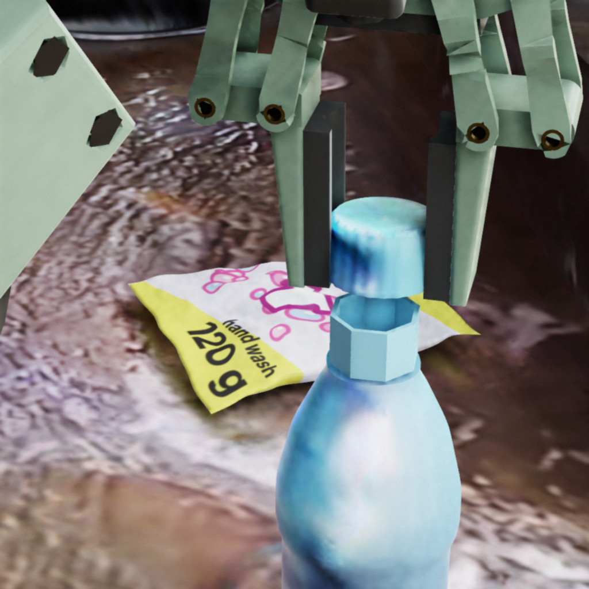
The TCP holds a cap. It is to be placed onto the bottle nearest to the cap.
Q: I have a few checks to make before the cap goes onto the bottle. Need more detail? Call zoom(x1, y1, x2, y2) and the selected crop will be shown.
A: zoom(260, 160, 460, 360)
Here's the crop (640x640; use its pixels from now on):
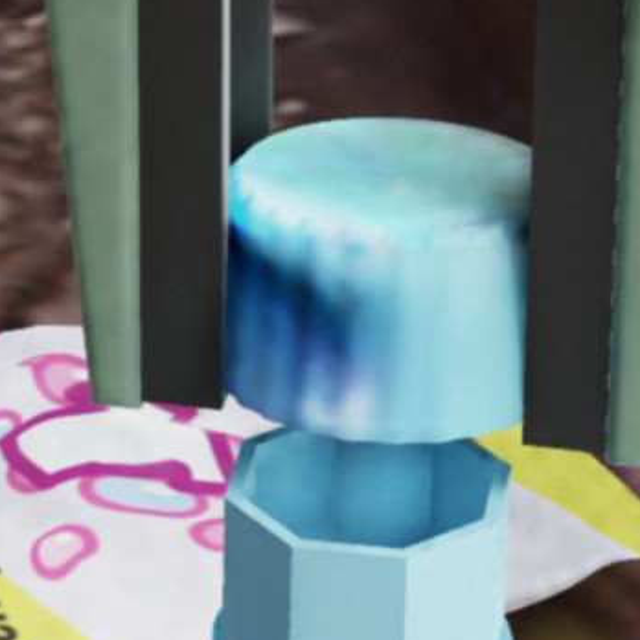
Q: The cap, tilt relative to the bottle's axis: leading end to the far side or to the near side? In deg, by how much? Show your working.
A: Leading end at (387, 375)
10 mm back along its center line: (392, 273)
If it were straight, that would be at (390, 278)
The difference has a component of 6.4 px to the far side
At about 5.33 px/mm, that's 6.4 / 5.33 = 1.2 mm
Its rear end leans asin(1.2 / 10) = 7° that way, so its leading end points to the near side
So: 7° to the near side
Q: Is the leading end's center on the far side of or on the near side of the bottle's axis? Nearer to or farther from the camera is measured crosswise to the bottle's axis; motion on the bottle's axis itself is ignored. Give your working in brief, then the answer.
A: Leading end at (387, 375), bottle at (368, 481)
Gap along the axis ≈ 6.4 mm
Pushed straight on, it lands at (385, 436)
Its miss has a component of 45.8 px to the far side
Scale that way ≈ 5.61 px/mm
Offset = 45.8 / 5.61 = 8.2 mm
So: Far side
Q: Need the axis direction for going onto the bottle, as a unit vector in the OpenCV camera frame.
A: [0.00, 0.86, 0.51]
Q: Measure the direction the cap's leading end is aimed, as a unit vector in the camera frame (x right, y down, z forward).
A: [-0.02, 0.92, 0.40]
